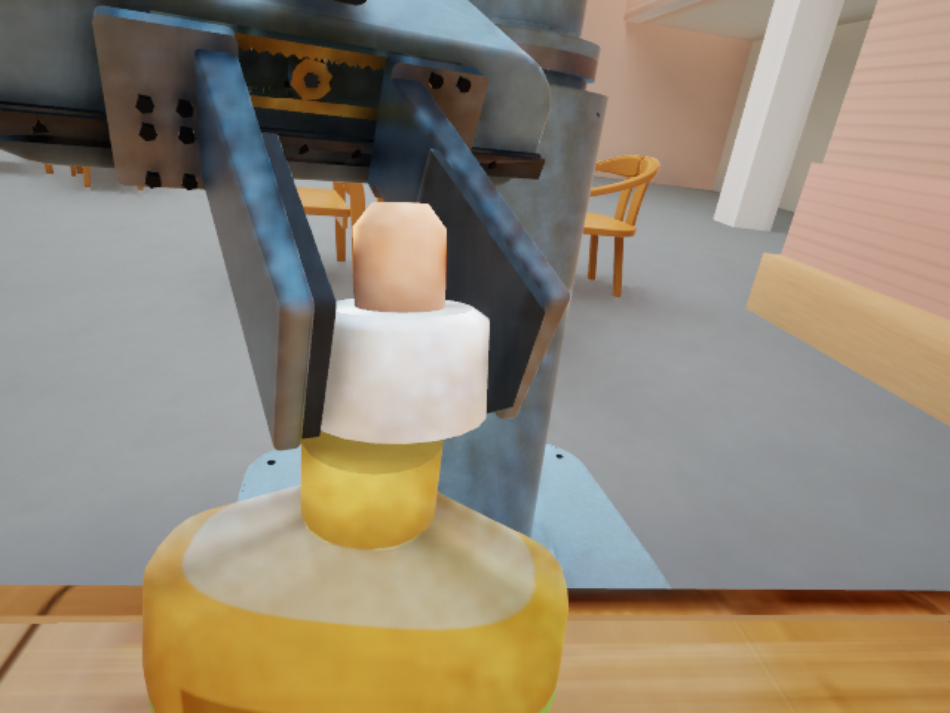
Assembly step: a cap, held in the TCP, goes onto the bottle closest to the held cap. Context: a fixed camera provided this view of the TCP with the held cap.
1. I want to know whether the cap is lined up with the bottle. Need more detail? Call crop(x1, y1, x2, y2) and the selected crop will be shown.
crop(260, 40, 720, 500)
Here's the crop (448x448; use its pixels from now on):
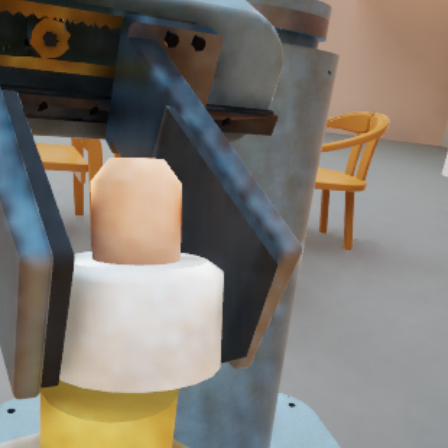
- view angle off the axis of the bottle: 59 degrees
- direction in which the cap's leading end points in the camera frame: [-0.03, 0.97, 0.22]
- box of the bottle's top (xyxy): [39, 350, 179, 423]
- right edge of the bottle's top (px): (179, 386)
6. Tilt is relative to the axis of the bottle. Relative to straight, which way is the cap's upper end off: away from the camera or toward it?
Its upper end is off away from the camera.
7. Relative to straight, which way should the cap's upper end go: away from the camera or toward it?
Its upper end should go toward the camera.
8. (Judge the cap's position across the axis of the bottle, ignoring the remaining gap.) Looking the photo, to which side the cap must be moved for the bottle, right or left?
Left
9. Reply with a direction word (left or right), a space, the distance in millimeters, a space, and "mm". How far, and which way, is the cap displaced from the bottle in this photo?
right 4 mm
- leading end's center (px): (136, 361)
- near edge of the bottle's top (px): (106, 422)
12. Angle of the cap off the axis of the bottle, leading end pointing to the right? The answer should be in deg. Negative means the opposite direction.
+4
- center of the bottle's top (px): (111, 382)
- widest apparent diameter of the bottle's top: 140 px
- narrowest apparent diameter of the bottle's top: 72 px
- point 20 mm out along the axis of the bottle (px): (117, 280)
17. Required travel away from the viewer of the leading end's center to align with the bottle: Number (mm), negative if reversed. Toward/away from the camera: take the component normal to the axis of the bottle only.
-2
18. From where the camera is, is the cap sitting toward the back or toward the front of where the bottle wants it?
back
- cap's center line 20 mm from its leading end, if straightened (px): (144, 258)
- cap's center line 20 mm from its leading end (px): (136, 253)
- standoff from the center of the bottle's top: 4 mm
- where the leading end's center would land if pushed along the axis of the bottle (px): (135, 379)
